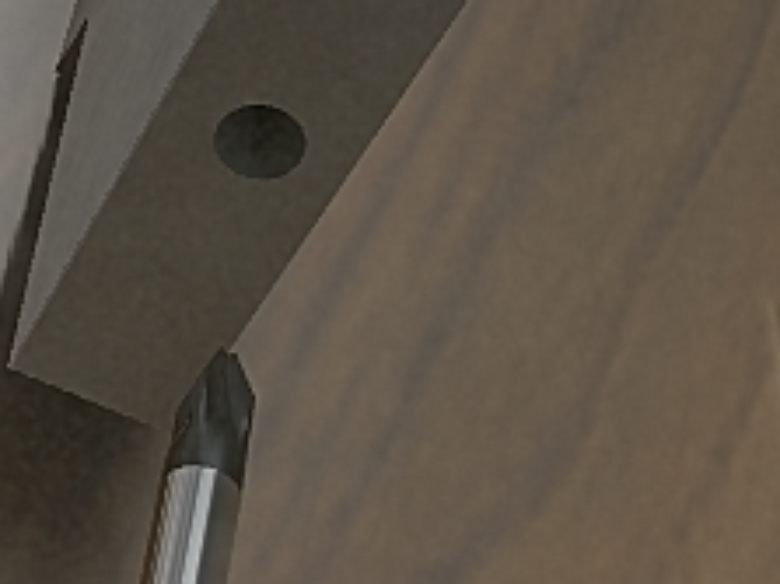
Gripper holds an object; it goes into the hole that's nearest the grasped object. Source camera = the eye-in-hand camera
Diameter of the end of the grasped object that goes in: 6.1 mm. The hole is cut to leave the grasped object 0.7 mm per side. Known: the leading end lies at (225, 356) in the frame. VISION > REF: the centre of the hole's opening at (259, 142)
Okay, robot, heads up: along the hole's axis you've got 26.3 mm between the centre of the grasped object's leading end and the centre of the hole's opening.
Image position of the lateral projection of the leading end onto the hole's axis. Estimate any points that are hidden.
(220, 379)

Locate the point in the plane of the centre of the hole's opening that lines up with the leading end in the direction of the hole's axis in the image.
(265, 118)

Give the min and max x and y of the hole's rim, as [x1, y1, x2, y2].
[214, 104, 306, 179]

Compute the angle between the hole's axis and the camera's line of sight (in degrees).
40.0°

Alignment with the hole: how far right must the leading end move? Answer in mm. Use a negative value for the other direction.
0

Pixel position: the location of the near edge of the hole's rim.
(266, 104)

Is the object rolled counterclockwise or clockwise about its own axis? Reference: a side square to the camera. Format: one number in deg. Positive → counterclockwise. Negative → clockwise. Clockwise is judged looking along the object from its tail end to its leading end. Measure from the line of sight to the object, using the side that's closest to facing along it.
-17.5

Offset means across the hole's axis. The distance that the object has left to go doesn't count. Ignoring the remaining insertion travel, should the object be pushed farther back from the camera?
Yes.

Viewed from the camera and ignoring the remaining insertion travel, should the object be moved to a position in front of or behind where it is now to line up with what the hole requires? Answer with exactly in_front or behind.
behind
